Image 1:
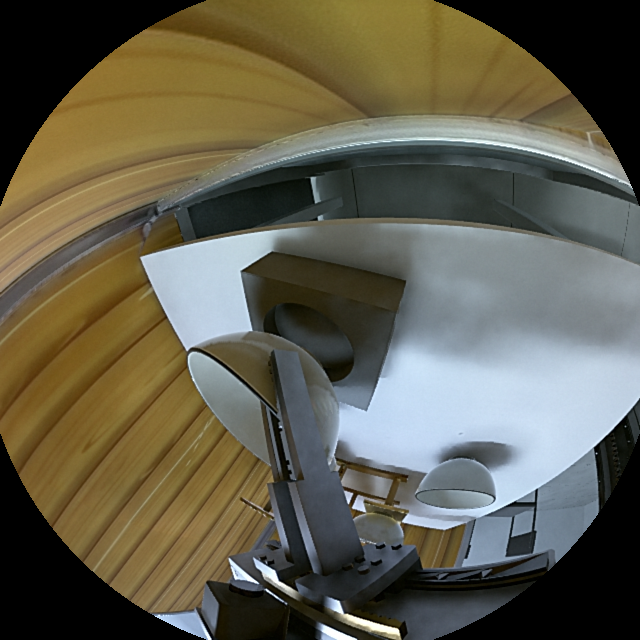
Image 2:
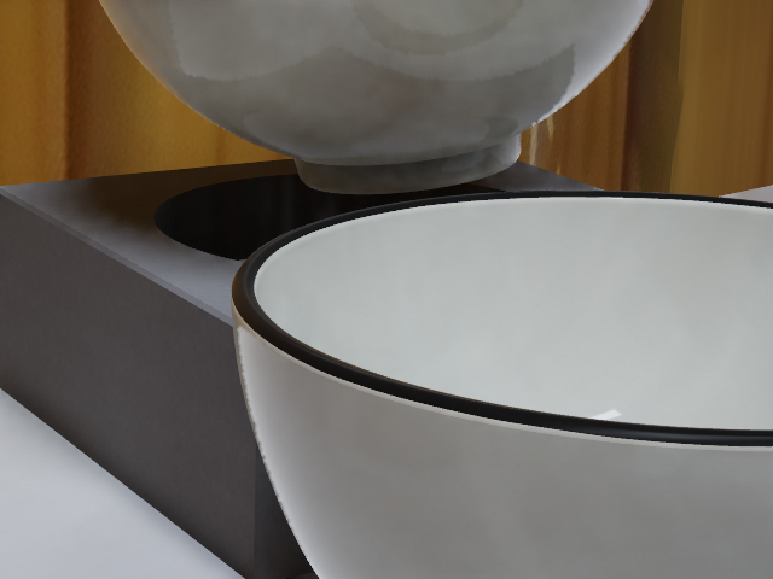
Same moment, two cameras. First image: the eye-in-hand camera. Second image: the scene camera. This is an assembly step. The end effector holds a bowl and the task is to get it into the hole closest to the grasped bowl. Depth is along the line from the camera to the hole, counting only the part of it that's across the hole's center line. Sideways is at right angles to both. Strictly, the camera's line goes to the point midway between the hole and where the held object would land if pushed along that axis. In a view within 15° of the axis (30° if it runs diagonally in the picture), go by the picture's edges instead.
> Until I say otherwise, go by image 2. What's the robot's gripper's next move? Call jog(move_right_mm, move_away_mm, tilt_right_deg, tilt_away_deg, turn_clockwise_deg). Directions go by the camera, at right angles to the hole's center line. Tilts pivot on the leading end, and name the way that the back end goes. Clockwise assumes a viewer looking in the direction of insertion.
jog(-8.3, 5.9, 8, 0, 0)
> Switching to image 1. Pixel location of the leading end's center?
(303, 367)
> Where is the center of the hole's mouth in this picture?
(305, 347)
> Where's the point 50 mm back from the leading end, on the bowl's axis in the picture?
(258, 411)
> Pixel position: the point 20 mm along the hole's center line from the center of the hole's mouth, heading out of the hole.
(292, 364)
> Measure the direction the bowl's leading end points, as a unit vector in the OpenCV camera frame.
[0.54, -0.47, 0.70]
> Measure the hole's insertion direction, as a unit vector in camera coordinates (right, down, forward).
[0.43, -0.56, 0.70]
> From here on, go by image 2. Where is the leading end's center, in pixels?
(410, 168)
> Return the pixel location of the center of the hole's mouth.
(363, 219)
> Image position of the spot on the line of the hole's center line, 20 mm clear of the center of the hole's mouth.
(367, 114)
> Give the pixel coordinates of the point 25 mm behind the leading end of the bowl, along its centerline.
(395, 34)
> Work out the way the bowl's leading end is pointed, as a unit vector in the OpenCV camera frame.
[0.11, 0.96, 0.27]
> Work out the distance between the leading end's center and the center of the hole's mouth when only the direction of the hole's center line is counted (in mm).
11 mm
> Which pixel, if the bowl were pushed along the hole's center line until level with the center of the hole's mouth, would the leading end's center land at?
(408, 228)
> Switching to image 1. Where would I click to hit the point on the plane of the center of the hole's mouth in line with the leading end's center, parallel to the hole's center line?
(310, 357)
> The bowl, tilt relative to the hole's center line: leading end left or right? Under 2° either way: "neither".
Right
